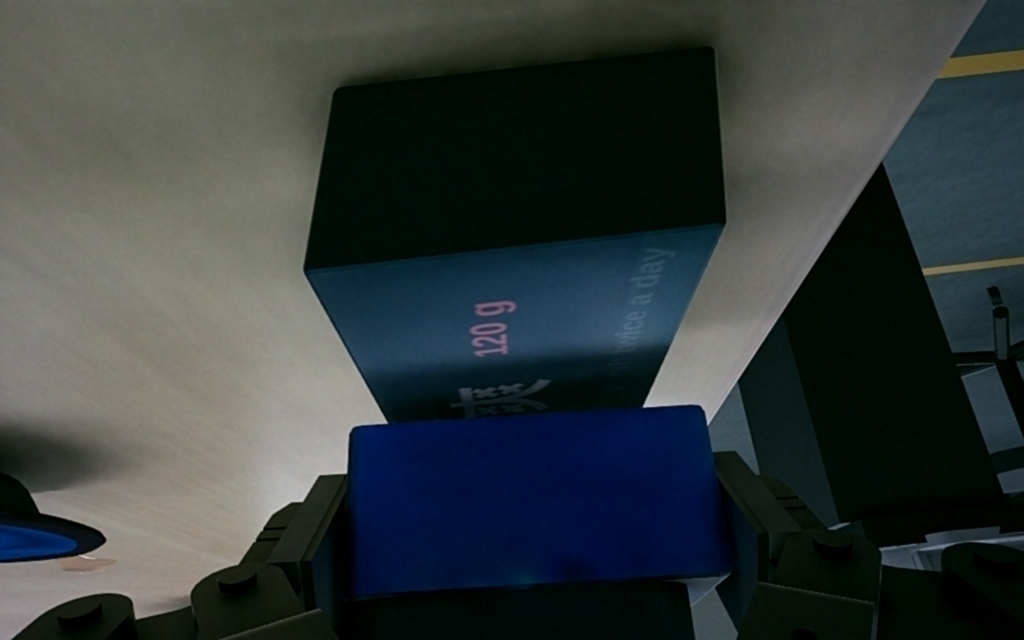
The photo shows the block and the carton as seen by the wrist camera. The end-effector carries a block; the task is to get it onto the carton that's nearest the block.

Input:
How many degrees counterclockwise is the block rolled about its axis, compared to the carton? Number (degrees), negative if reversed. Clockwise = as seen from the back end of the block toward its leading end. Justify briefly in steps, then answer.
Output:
Across its leading end, its midline runs from (373, 476) to (677, 456)
Matched to the carton, that would run from (372, 475) to (677, 457)
So it's rolled about 1° counterclockwise
So: 1
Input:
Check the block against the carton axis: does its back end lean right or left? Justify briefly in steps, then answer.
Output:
Leading end at (525, 466)
30 mm back along its center line: (534, 615)
If it were straight, that would be at (543, 616)
The difference has a component of 8.1 px left
At about 5.11 px/mm, that's 8.1 / 5.11 = 1.6 mm
Its back end leans asin(1.6 / 30) = 3° that way, so its leading end points right
So: Left
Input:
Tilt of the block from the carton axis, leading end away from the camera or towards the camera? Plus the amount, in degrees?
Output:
Away, 4°
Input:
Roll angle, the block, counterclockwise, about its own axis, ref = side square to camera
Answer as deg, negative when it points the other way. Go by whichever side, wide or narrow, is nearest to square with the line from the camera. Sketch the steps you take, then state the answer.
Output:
Across its leading end, its midline runs from (373, 476) to (677, 456)
Square to the camera, that would run from (373, 476) to (677, 456)
So it's rolled about 0°
So: 0
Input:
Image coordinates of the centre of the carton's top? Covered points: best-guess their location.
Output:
(520, 431)
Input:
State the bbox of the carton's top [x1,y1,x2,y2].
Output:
[296, 223, 732, 514]
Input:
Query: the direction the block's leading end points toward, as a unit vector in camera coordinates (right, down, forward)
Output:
[-0.05, -0.88, 0.47]
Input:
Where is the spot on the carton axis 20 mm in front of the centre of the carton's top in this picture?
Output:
(531, 525)
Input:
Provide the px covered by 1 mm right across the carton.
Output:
4.6
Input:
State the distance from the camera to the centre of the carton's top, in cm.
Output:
17.2 cm
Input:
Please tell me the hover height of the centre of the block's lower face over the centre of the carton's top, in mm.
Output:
7.6 mm
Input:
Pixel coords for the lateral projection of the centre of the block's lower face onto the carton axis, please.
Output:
(524, 466)
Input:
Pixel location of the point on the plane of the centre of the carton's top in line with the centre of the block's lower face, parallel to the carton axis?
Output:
(521, 432)
